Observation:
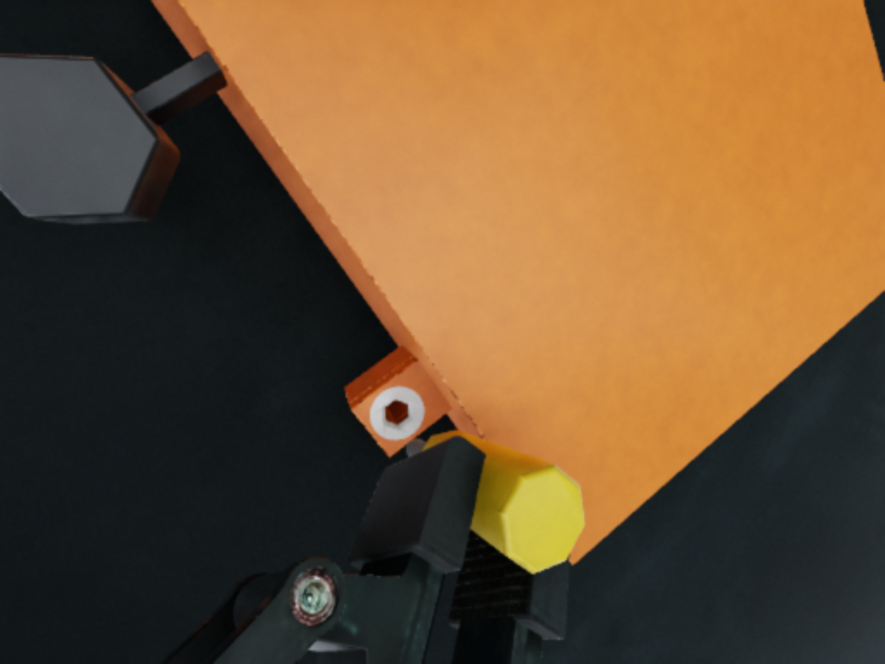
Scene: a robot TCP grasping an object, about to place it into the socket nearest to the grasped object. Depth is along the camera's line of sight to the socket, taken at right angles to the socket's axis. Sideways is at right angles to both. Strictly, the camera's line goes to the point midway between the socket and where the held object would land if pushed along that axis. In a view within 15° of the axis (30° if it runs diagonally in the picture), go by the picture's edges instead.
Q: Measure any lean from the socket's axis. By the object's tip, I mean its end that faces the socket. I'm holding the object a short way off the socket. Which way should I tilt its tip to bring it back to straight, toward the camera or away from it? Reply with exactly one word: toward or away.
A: toward
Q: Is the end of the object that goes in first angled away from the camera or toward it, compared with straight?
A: away
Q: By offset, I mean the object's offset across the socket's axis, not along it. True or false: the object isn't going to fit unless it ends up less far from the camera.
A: True
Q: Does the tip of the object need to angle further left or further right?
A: Further right
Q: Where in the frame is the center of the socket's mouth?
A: (397, 413)
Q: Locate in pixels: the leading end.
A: (410, 445)
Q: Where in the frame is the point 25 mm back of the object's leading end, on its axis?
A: (452, 468)
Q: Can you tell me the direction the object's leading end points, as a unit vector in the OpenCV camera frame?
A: [-0.40, 0.04, 0.91]
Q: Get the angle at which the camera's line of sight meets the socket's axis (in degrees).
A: 22
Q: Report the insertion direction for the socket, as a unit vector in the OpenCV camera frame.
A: [-0.29, -0.15, 0.94]
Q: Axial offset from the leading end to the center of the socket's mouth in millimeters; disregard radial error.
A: 11.1 mm
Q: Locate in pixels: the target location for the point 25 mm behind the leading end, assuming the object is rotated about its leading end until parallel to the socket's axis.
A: (438, 494)
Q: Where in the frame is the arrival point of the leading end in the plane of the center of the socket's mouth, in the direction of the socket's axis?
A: (401, 430)
